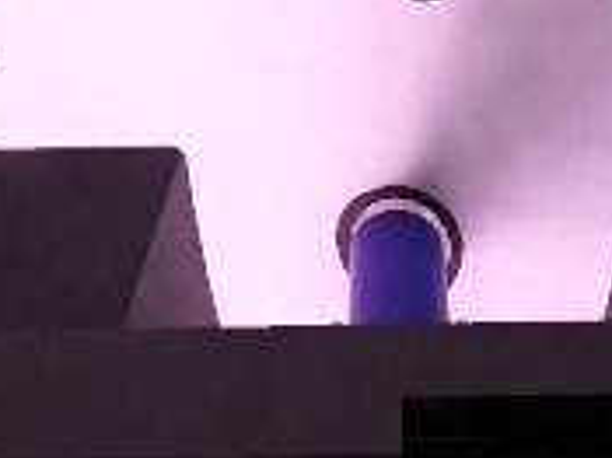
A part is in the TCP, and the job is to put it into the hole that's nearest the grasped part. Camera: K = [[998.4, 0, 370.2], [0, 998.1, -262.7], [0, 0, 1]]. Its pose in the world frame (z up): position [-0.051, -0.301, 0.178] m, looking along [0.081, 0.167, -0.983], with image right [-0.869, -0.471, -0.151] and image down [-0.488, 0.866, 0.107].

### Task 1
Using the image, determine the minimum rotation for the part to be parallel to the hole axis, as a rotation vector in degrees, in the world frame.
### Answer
[-1, 9, 0]
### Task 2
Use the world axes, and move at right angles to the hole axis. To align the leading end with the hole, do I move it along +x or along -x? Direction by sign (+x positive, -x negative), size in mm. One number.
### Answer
-1
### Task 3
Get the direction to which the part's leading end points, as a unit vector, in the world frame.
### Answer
[0.15, 0.02, -0.99]
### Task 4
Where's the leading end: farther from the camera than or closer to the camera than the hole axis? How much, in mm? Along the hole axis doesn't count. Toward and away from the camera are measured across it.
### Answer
closer, 2 mm
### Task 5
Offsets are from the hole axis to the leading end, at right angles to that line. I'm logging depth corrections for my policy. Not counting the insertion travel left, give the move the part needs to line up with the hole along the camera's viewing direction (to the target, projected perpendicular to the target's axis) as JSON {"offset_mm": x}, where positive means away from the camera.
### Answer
{"offset_mm": 2}
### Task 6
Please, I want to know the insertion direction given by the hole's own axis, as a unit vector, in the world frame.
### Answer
[0.00, 0.00, -1.00]
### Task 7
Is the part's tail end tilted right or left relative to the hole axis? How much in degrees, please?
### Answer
right, 9 degrees
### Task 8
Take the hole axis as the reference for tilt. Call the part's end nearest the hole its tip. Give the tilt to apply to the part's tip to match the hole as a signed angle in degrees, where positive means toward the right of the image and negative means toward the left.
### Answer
+9°
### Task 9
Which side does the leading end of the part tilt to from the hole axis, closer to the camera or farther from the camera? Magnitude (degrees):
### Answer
closer, 1 degree
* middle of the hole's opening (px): (400,246)
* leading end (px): (396,250)
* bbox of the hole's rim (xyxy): [350, 198, 450, 293]
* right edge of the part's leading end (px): (442,257)
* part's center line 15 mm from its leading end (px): (398,316)
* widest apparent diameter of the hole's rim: 102 px
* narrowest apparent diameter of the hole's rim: 91 px
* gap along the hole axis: 4 mm
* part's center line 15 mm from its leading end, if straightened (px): (384,310)
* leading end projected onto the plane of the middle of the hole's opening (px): (399,235)
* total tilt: 9 degrees
